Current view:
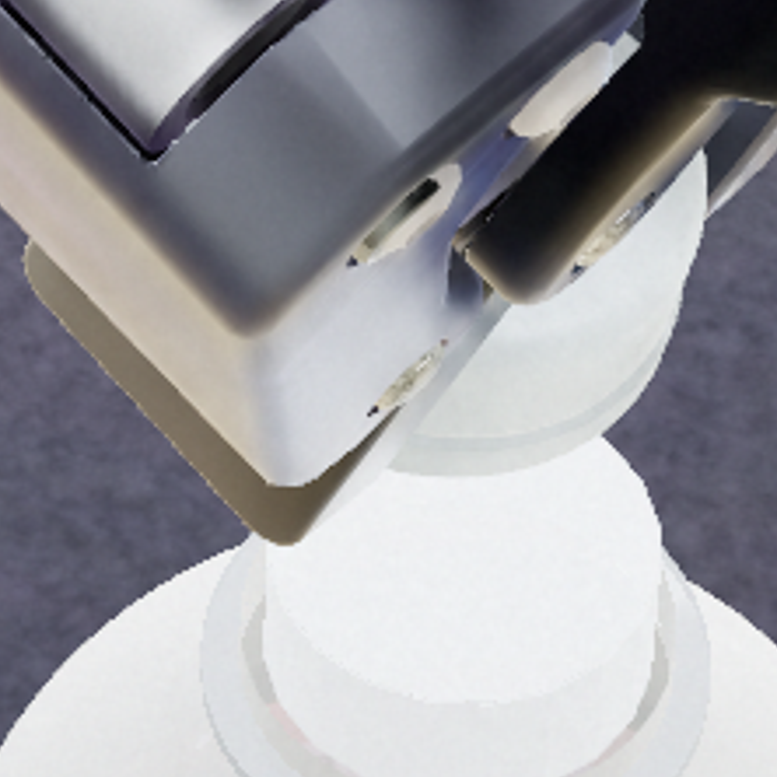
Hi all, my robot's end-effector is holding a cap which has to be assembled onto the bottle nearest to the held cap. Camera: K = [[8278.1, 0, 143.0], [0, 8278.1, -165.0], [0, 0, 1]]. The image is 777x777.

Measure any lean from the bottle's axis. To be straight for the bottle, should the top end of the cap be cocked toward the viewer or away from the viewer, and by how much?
Away from the viewer, 5°
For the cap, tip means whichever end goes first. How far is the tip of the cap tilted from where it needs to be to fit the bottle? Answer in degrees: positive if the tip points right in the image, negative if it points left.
-11°
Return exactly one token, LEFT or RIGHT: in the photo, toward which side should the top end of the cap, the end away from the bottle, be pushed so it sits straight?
LEFT
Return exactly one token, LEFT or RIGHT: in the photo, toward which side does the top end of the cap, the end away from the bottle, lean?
RIGHT
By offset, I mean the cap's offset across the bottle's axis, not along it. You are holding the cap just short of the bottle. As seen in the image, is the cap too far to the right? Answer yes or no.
No
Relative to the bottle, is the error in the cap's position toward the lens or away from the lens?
Away from the lens
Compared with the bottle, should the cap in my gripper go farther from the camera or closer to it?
It should go closer to the camera.
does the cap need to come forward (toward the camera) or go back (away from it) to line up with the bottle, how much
forward, 1.7 mm
